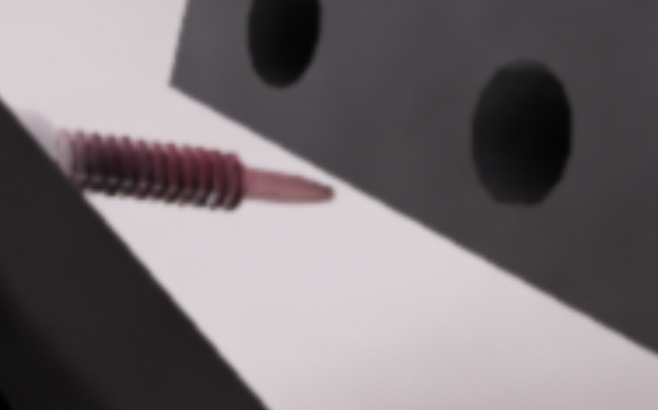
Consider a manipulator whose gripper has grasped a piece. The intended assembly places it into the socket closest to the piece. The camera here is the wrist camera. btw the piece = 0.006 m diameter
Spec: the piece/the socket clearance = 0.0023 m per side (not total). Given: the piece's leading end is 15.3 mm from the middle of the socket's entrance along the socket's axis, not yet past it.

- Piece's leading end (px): (334, 195)
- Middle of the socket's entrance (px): (520, 134)
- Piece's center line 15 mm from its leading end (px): (141, 170)
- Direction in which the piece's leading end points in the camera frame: [0.87, 0.13, 0.47]
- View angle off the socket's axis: 49°
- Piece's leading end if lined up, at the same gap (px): (343, 119)
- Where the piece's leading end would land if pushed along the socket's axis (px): (511, 205)
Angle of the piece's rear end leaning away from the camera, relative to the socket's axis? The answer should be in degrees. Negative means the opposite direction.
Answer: 1
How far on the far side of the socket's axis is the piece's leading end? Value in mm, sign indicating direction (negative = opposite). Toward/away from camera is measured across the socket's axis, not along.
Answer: 0
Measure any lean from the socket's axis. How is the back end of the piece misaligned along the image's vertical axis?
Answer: Tilted up
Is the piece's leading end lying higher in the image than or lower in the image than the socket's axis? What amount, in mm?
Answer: Lower, 5 mm
